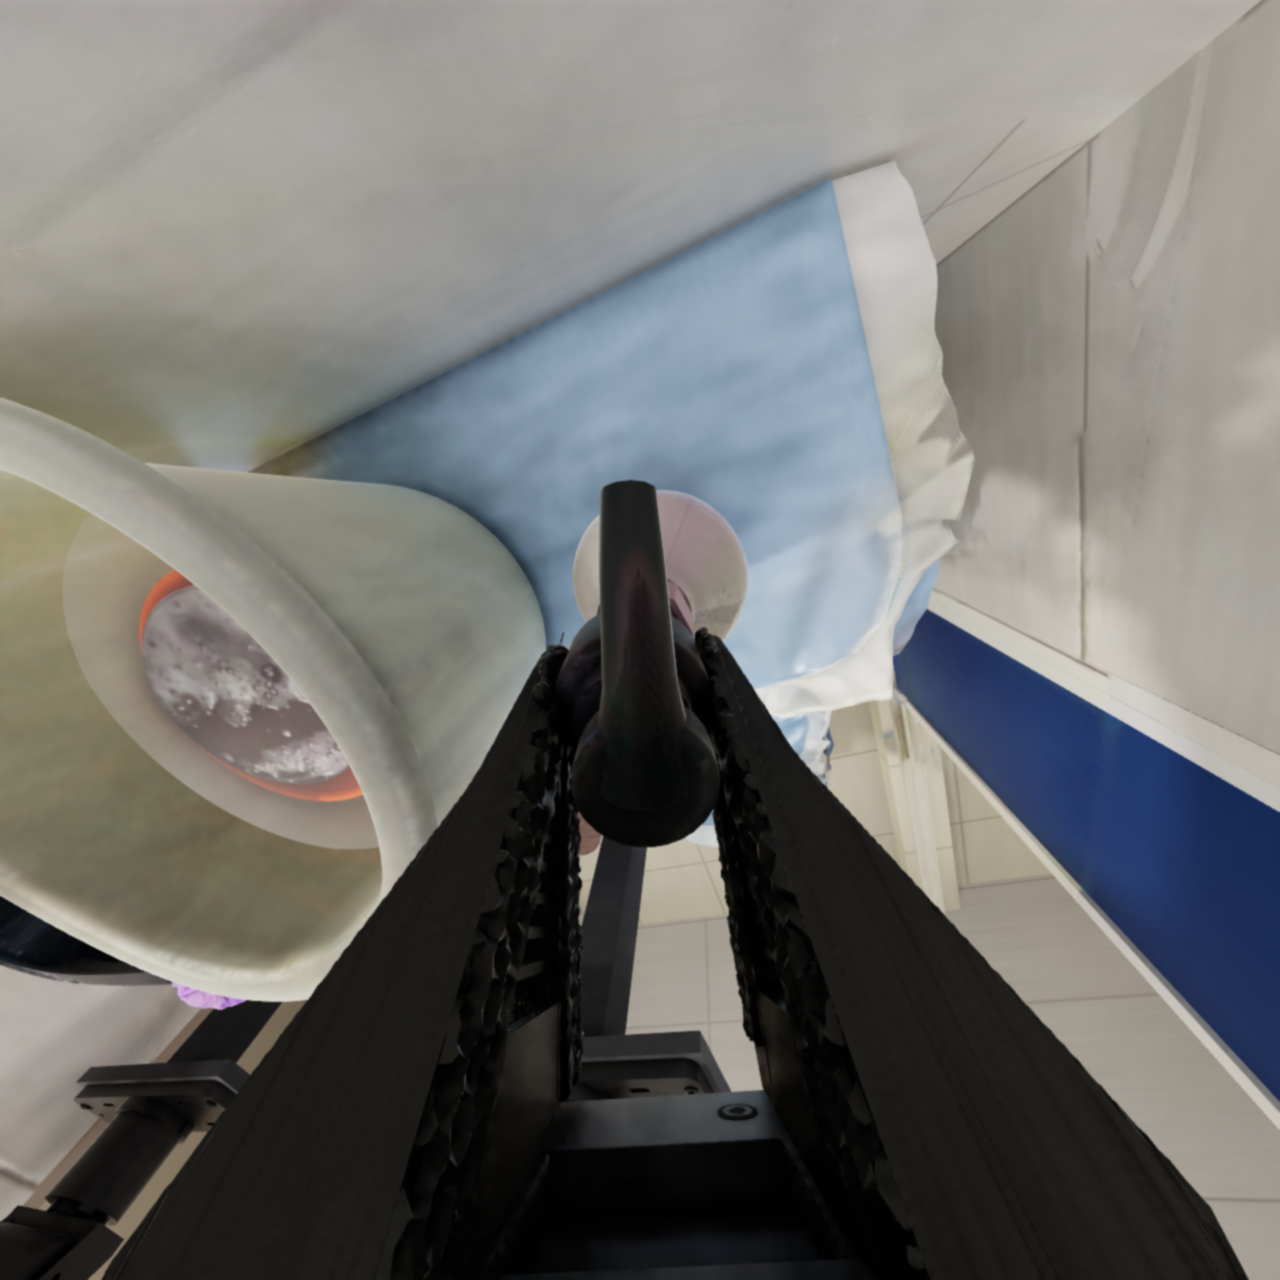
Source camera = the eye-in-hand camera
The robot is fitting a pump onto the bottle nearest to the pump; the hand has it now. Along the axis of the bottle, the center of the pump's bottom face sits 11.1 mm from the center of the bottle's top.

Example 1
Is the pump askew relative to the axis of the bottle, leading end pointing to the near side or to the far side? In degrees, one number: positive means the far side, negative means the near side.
6.3
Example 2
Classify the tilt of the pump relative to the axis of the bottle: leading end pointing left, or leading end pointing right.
Left
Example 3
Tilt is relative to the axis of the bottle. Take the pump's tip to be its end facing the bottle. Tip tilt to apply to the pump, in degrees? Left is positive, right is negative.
-5.3°
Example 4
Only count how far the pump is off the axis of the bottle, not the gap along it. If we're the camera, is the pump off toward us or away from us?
away from us
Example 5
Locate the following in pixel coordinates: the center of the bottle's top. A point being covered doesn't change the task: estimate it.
(640, 637)
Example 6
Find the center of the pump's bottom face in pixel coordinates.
(634, 671)
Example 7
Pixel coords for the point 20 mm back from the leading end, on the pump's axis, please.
(633, 714)
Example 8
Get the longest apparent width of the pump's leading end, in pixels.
136 px
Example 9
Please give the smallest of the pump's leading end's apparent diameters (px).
127 px
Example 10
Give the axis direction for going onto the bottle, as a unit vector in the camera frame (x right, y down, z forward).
[0.11, -0.39, 0.92]
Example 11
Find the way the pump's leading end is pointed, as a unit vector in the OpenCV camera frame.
[-0.01, -0.31, 0.95]
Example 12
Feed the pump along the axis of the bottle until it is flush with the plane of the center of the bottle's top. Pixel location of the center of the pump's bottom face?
(640, 651)
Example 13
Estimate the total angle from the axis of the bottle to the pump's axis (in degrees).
8.2°
